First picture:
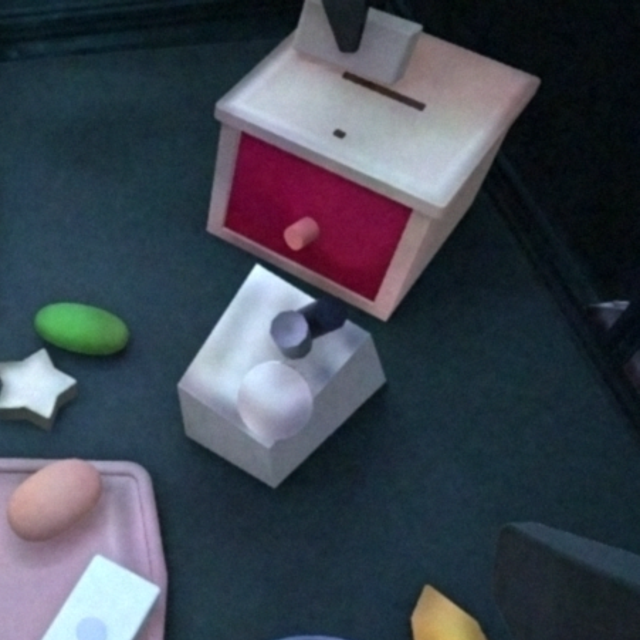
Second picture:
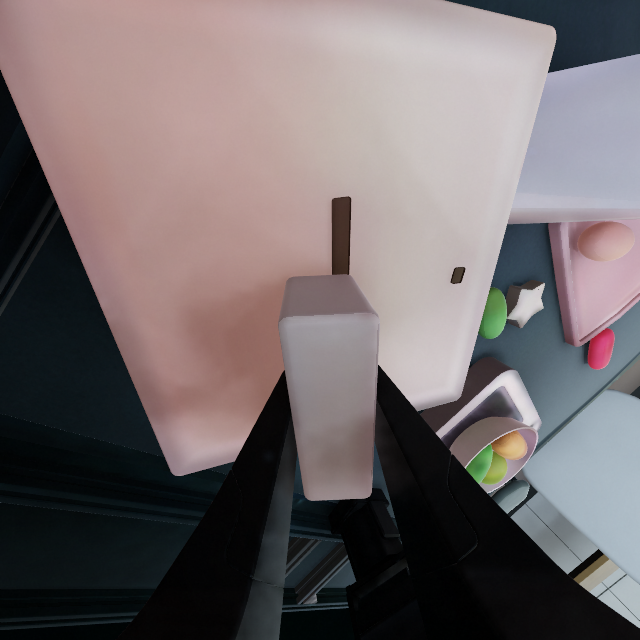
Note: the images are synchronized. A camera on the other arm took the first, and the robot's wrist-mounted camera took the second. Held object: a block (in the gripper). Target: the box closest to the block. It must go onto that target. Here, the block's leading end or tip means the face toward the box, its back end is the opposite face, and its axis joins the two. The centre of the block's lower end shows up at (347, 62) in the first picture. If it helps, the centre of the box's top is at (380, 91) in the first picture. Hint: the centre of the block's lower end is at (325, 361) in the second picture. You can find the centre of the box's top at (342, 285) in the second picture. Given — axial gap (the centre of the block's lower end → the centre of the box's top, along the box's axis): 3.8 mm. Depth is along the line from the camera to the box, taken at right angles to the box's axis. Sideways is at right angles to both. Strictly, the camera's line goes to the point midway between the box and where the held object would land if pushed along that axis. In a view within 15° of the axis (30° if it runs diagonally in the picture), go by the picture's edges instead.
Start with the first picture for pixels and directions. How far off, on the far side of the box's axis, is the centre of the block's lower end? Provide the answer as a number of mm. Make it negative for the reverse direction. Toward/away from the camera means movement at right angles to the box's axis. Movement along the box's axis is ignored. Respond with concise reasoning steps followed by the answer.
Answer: The first picture: leading end at (347, 62), box at (380, 91)
The second picture: leading end at (325, 361), box at (342, 285)
Let g be the gap along the axis, d the offset away from the first picture's camera, and s the offset to the right in the first picture
s ≈ -25.6 mm
In the first picture it looks 12.3 mm out along the axis: 0.82 g + 0.57 d + 0.01 s = 12.3
In the second picture it looks 28.2 mm across the axis (down is positive): 0.84 d - 0.55 s = 28.2
Solving: g = 3.6 mm, d = 16.8 mm
=> 16.8
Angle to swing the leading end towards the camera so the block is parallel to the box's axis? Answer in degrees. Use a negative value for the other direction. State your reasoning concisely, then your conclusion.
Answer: If it were straight, the block would be seen about 57° from end-on
It's seen about 71° from end-on
Its back end leans 71 - 57 = 14° farther from the camera, so its leading end points closer to the camera
=> -14
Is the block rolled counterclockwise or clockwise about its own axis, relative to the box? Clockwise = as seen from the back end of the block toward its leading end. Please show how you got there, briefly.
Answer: Across its leading end, its midline runs from (297, 44) to (398, 81)
Matched to the box, that would run from (298, 43) to (397, 82)
So it's rolled about 2° counterclockwise
=> Counterclockwise
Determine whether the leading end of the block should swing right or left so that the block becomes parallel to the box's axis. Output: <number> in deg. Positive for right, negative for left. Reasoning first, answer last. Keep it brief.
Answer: Leading end at (347, 62)
10 mm back along its center line: (352, 47)
If it were straight, that would be at (350, 48)
The difference has a component of 0.9 px right
At about 1.59 px/mm, that's 0.9 / 1.59 = 0.6 mm
Its back end leans asin(0.6 / 10) = 3° that way, so its leading end points left
=> 3
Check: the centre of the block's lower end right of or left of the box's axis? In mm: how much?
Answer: Left, 25.6 mm
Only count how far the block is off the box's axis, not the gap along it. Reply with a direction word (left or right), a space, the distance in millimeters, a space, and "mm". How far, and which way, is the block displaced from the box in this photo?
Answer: left 25.6 mm
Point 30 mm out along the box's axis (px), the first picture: (394, 49)
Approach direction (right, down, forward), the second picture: [-0.30, -0.40, 0.87]
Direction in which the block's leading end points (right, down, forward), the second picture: [-0.04, -0.44, 0.90]
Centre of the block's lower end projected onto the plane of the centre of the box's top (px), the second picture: (322, 356)
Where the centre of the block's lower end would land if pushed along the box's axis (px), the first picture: (345, 67)
